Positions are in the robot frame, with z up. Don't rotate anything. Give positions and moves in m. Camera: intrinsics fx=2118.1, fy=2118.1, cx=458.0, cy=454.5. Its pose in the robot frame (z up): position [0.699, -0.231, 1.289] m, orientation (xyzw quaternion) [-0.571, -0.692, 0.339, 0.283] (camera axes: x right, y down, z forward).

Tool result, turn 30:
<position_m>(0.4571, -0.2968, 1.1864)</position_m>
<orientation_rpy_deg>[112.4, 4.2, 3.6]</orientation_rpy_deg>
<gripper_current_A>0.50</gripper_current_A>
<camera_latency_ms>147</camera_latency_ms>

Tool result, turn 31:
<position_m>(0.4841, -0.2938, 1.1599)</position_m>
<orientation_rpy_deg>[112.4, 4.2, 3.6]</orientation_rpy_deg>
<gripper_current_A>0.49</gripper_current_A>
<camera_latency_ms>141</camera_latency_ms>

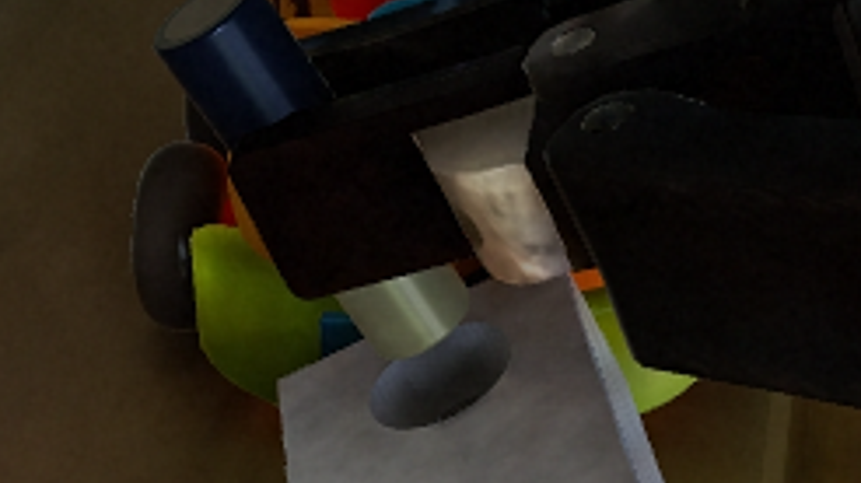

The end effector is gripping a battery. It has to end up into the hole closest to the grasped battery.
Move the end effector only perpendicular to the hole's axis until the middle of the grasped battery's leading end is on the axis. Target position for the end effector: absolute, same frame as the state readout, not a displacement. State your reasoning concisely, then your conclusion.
Now at (0.4841, -0.2938, 1.1599)
Move by (0.0068, 0.0018, 0.0002)
x: 0.4841 + 0.0068 = 0.4909
y: -0.2938 + 0.0018 = -0.2920
z: 1.1599 + 0.0002 = 1.1601
=> (0.4909, -0.2920, 1.1601)
